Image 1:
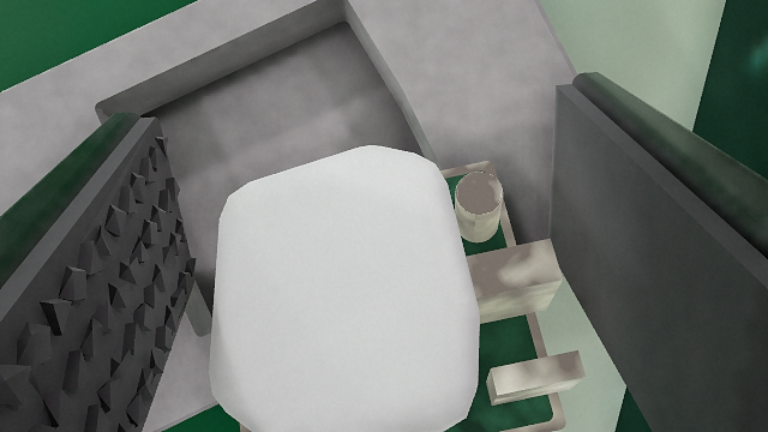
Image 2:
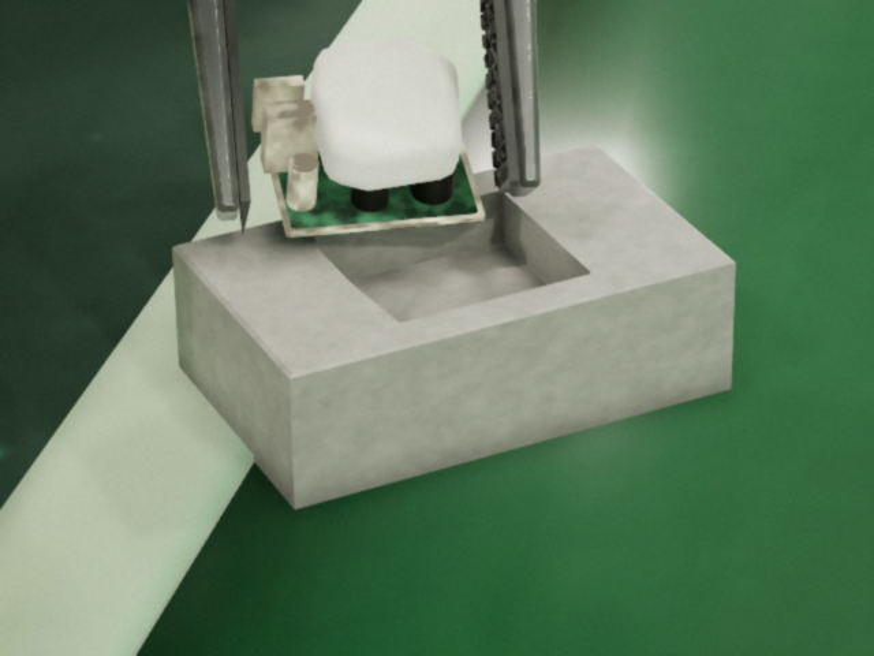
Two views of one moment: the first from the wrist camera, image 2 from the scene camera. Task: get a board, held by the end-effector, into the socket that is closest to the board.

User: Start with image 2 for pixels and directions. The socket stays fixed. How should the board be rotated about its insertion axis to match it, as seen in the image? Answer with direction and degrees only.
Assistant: counterclockwise 14 degrees
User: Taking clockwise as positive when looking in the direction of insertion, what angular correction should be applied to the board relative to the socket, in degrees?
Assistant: -14°
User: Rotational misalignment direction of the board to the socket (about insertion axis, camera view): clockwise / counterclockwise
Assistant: clockwise
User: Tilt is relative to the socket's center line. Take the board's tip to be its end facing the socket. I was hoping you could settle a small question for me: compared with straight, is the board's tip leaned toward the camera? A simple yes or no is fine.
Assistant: No
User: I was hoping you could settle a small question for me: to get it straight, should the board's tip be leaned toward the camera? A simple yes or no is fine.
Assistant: Yes
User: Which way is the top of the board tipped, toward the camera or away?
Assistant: toward
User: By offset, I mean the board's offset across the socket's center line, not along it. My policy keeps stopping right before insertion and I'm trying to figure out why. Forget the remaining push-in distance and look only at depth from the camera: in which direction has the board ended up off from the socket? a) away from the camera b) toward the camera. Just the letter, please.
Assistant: a
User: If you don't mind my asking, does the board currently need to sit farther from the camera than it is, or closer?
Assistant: closer
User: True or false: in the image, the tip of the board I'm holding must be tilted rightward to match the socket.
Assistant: True
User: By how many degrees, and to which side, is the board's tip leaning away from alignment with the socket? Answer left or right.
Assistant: 5 degrees, left
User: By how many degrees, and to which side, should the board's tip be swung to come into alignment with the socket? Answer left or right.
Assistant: 5 degrees, right
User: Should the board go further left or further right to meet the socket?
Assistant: right
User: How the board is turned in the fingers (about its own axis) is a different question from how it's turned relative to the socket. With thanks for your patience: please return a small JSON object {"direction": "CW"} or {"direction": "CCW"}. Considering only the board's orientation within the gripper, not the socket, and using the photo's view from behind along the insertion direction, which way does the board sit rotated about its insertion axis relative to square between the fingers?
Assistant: {"direction": "CCW"}
